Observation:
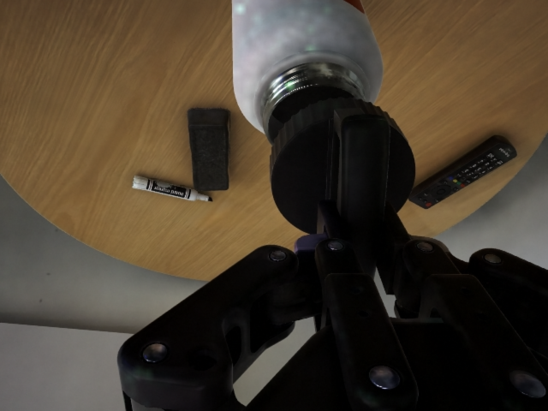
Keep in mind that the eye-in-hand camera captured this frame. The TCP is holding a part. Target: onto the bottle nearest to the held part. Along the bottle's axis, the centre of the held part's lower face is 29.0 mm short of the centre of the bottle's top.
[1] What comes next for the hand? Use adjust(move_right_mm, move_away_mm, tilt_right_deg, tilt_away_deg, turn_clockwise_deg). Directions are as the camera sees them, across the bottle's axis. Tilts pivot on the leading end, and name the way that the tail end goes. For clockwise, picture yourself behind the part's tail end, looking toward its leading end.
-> adjust(-6.9, 0.4, -2, 19, 0)
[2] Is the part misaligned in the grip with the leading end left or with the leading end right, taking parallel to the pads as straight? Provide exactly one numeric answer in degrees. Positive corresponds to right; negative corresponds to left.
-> -2
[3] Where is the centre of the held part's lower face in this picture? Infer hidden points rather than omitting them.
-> (336, 161)
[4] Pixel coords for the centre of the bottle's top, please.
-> (315, 126)
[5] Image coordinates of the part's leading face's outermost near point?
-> (323, 98)
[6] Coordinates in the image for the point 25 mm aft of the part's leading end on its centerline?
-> (343, 187)
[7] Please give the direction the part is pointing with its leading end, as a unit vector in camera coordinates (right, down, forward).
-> [-0.02, -0.57, 0.82]
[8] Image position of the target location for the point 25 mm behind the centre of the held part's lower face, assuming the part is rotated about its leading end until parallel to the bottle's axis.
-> (344, 200)
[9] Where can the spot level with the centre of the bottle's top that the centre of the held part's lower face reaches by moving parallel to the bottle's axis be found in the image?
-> (328, 122)
